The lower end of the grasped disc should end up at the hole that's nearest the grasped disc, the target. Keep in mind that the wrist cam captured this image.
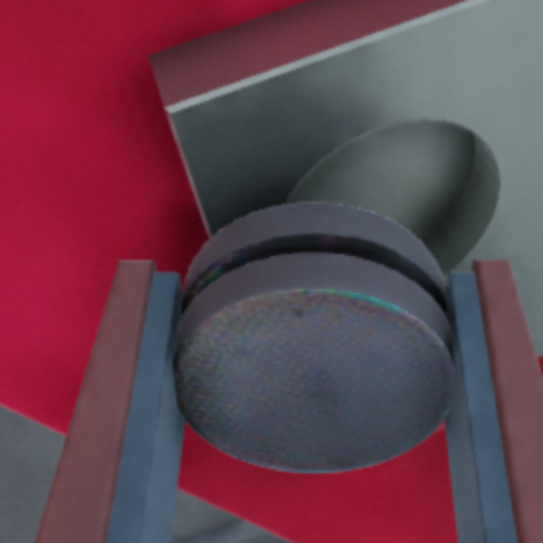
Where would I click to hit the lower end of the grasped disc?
(314, 296)

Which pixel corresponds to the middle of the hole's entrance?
(390, 219)

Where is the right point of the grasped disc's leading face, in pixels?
(440, 265)

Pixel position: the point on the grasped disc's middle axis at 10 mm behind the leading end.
(314, 366)

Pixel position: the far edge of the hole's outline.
(421, 290)

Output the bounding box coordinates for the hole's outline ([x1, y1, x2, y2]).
[272, 119, 499, 309]

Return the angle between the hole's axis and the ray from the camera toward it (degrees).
50 degrees

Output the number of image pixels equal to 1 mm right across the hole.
7.2

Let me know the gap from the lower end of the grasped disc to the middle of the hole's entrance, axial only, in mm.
9.5 mm

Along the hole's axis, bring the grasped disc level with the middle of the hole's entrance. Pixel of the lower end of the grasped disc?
(292, 242)

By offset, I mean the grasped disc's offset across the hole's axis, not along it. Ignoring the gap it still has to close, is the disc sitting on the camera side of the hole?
Yes

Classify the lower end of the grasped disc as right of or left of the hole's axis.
left

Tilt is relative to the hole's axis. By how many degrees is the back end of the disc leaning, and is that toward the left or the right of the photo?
18°, toward the left.

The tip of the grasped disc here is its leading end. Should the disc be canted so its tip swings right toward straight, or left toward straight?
Left
